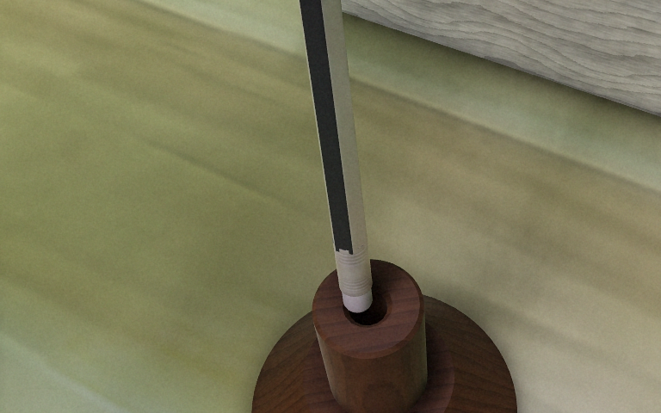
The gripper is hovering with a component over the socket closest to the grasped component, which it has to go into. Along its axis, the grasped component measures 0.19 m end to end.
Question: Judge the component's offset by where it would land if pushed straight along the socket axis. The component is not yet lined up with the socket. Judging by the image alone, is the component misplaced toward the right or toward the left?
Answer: Toward the left
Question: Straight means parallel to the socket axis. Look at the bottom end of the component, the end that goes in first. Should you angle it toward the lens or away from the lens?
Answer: away
